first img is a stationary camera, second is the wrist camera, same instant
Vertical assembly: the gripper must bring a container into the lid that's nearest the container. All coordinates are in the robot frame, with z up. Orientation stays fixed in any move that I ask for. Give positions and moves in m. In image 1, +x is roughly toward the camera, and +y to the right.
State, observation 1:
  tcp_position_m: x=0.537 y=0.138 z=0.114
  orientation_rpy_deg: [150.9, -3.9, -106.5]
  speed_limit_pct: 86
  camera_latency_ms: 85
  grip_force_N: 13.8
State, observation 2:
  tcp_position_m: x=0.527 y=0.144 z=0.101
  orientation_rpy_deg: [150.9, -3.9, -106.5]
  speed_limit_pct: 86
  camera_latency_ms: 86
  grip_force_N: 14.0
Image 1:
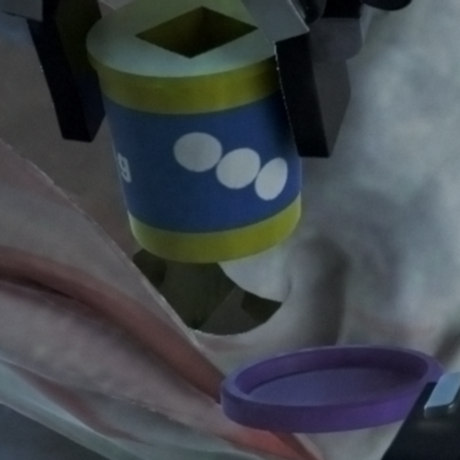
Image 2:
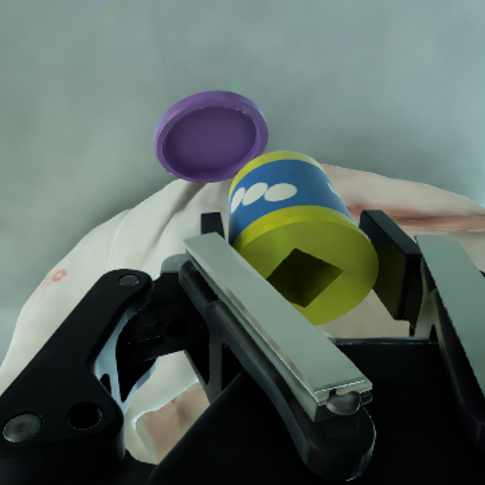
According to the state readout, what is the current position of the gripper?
x=0.527 y=0.144 z=0.101
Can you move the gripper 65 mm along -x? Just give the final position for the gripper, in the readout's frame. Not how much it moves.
x=0.462 y=0.144 z=0.101
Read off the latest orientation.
[150.9, -3.9, -106.5]
